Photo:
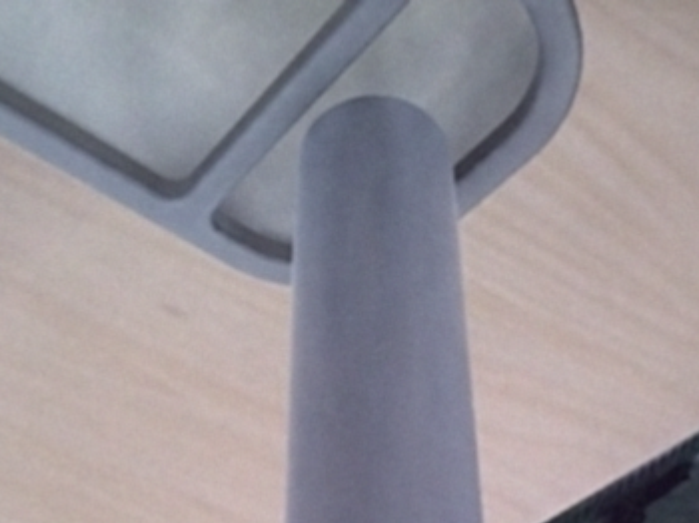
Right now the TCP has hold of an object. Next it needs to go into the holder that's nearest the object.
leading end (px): (374,155)
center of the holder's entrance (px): (384,149)
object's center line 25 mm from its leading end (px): (376,263)
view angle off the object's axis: 38°
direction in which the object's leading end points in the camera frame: [0.00, -0.80, 0.59]
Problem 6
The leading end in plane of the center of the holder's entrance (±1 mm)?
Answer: no
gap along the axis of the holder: 3.9 mm
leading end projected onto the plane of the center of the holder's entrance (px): (374,140)
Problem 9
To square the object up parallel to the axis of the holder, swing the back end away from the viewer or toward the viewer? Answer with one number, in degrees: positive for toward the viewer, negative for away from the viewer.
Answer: -1
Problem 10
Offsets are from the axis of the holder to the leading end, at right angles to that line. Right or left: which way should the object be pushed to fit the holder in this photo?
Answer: It should be pushed to the right.
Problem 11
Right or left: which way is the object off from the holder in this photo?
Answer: It's off to the left.
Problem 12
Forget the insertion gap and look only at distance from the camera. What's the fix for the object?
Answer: Move it away from the camera.
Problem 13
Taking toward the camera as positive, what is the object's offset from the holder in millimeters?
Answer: 1.9 mm
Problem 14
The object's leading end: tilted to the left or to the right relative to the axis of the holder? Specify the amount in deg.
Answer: 1° left
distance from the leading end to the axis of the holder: 2.6 mm
